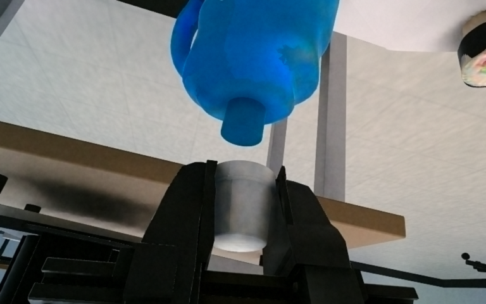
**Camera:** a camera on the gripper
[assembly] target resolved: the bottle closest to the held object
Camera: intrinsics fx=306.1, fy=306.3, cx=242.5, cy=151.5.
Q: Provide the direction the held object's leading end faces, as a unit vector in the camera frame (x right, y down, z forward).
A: [0.05, -0.83, 0.56]

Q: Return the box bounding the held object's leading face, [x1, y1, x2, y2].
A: [207, 159, 276, 193]

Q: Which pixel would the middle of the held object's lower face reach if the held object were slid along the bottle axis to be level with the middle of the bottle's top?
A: [247, 145]

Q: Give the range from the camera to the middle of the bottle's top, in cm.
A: 11.2 cm

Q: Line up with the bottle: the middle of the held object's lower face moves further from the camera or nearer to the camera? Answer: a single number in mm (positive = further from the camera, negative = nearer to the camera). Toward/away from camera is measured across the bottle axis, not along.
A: -6

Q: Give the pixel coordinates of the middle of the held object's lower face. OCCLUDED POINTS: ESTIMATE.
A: [241, 177]

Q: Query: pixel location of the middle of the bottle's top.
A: [241, 137]

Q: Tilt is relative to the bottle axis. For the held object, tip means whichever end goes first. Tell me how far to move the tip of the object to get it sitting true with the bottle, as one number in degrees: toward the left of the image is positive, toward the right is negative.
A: -5°

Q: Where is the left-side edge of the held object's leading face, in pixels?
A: [207, 174]

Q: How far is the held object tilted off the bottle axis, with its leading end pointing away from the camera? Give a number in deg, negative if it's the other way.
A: +9

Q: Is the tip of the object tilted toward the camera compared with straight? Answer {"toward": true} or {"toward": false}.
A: {"toward": false}

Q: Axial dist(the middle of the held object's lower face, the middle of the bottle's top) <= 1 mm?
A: no

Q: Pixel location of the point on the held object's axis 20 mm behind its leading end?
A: [238, 231]
